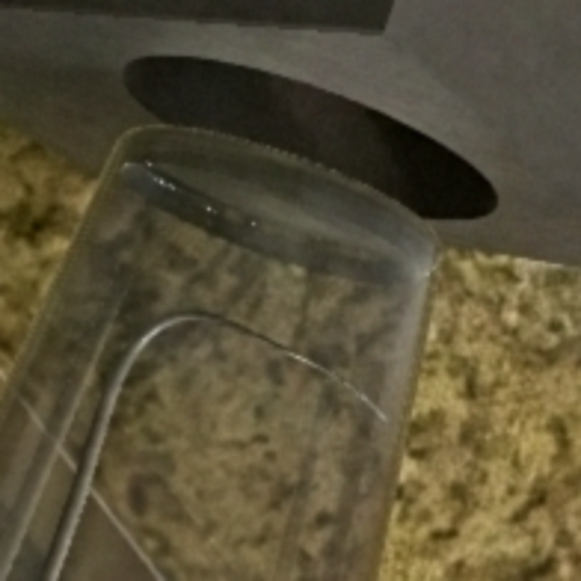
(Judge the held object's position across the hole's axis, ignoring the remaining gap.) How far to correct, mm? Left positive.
-2 mm
